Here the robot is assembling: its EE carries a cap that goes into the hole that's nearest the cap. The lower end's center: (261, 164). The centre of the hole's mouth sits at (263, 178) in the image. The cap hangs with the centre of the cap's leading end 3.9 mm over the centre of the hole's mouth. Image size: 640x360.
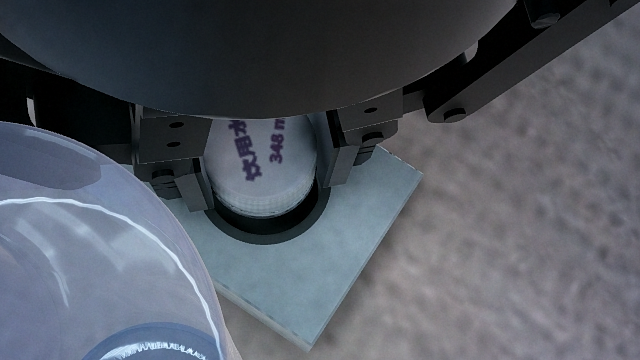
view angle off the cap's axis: 14.4 degrees
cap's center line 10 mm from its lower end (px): (261, 155)
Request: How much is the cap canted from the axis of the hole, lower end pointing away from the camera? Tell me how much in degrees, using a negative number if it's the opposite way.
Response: +5.5
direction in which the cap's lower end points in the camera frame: [-0.08, 0.23, 0.97]
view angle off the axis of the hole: 18.7 degrees
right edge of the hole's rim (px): (321, 181)
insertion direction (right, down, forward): [-0.09, 0.32, 0.94]
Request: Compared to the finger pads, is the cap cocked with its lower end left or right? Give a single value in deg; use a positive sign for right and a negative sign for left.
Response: -0.2
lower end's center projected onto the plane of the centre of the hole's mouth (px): (261, 168)
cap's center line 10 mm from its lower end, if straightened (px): (261, 151)
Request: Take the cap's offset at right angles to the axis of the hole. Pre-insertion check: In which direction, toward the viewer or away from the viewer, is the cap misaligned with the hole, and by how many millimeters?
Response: Away from the viewer, 2.9 mm
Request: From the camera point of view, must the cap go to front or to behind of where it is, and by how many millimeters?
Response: To front, 2.9 mm
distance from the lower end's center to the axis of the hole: 3.0 mm
